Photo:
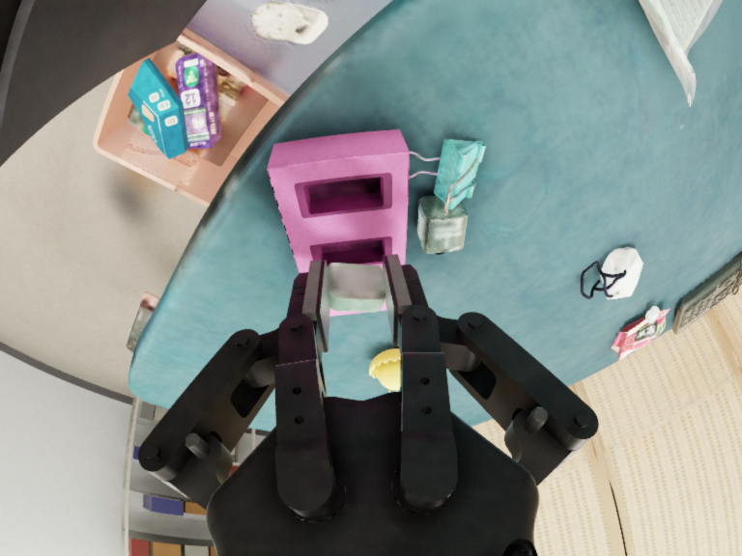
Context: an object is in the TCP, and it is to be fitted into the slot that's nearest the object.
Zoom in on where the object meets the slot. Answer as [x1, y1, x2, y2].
[270, 180, 410, 320]
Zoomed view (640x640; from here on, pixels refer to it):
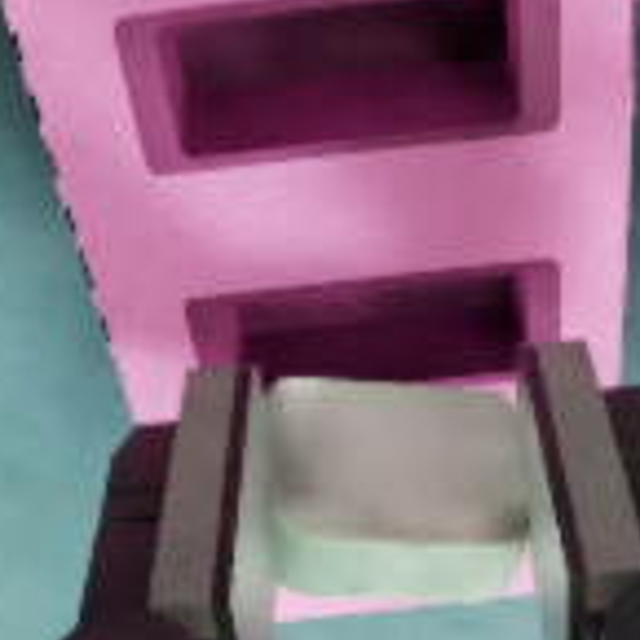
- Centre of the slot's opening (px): (378, 339)
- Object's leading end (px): (385, 414)
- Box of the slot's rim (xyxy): [217, 272, 528, 402]
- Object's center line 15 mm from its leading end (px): (394, 522)
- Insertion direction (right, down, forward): [-0.11, -0.77, 0.62]
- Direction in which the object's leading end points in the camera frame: [-0.10, -0.75, 0.66]
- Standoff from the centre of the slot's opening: 8.3 mm
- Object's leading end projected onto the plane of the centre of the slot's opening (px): (379, 357)
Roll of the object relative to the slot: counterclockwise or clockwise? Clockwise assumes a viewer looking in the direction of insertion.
Clockwise
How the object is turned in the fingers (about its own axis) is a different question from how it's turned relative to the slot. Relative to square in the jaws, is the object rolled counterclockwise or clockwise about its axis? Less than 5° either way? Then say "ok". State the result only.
Clockwise
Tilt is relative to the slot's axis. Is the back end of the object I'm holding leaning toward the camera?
Yes.
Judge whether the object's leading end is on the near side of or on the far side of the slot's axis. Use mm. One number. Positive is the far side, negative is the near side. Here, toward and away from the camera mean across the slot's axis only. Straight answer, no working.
3.0
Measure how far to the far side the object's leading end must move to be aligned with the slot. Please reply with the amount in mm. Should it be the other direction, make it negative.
-3.0
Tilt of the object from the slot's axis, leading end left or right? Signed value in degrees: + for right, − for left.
1
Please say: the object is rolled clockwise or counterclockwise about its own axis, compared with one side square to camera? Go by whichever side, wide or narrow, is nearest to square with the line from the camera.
Clockwise
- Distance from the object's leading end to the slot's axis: 3.0 mm
